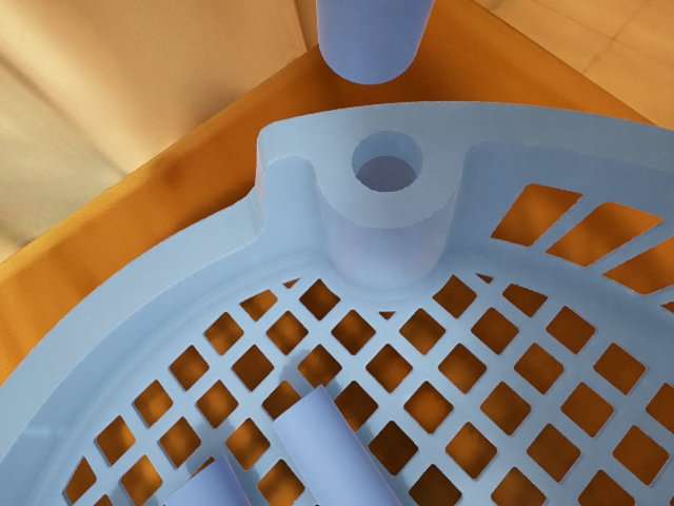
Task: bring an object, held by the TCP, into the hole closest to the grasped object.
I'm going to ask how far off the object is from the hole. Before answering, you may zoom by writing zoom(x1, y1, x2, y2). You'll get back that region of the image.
zoom(280, 0, 560, 280)
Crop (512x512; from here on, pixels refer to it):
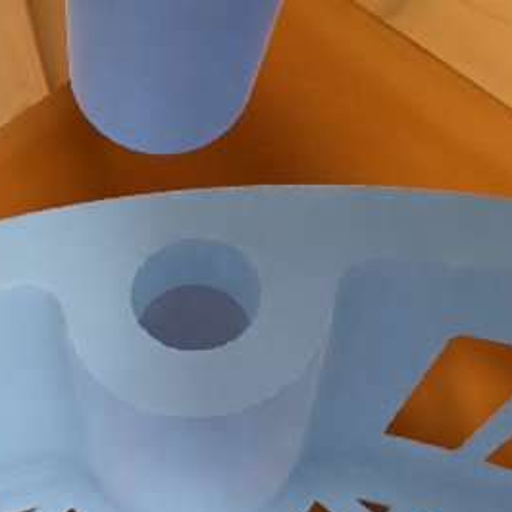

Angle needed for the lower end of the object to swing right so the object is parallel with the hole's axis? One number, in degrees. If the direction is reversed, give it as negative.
8

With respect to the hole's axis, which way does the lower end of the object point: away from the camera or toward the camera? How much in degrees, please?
Away, 10°

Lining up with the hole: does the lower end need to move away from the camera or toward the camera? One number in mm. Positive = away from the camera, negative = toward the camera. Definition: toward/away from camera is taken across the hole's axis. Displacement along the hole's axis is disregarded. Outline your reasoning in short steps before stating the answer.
Lower end at (160, 77), hole at (195, 292)
Gap along the axis ≈ 30.9 mm
Pushed straight in, it lands at (165, 265)
Its miss has a component of 28.2 px away from the camera
Scale that way ≈ 5.89 px/mm
Offset = 28.2 / 5.89 = 4.8 mm
Answer: -4.8

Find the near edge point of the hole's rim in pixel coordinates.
(194, 350)

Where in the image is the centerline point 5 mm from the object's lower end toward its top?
(166, 35)

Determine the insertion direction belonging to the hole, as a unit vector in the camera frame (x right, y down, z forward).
[0.12, 0.29, 0.95]

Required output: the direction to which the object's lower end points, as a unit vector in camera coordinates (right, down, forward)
[-0.01, 0.12, 0.99]

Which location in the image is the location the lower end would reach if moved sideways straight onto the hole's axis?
(205, 112)
